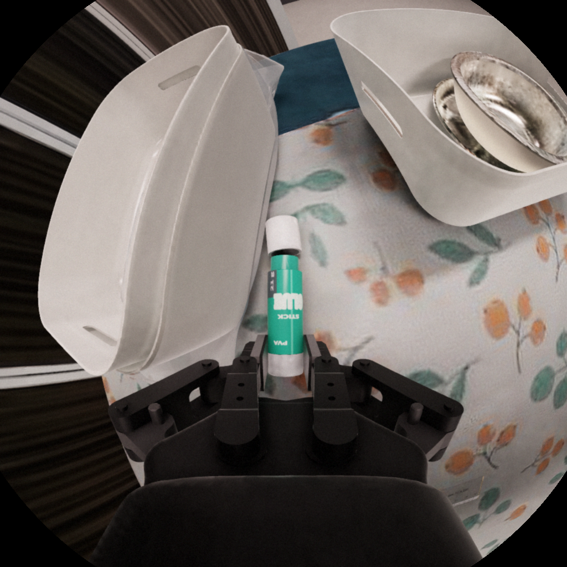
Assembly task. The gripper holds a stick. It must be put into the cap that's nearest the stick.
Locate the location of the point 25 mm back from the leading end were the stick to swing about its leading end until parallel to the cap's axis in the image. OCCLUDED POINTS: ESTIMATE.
(288, 293)

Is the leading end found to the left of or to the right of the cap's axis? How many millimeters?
left, 0.6 mm

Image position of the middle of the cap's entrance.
(285, 253)

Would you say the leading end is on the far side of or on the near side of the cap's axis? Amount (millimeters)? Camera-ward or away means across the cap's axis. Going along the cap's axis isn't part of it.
Can't tell exactly from this view: probably between 9.0 mm to the near side and 3.0 mm to the far side. A closer look or another angle would help.

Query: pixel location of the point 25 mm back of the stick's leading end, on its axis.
(284, 293)

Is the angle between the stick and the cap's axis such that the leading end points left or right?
right

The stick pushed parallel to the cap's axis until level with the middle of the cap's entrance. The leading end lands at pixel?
(284, 252)

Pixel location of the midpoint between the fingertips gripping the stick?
(285, 352)

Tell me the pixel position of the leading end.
(284, 258)

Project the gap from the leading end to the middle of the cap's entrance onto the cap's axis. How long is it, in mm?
4.0 mm

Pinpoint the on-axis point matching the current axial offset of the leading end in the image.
(285, 258)

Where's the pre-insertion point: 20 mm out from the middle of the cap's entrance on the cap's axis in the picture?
(287, 281)
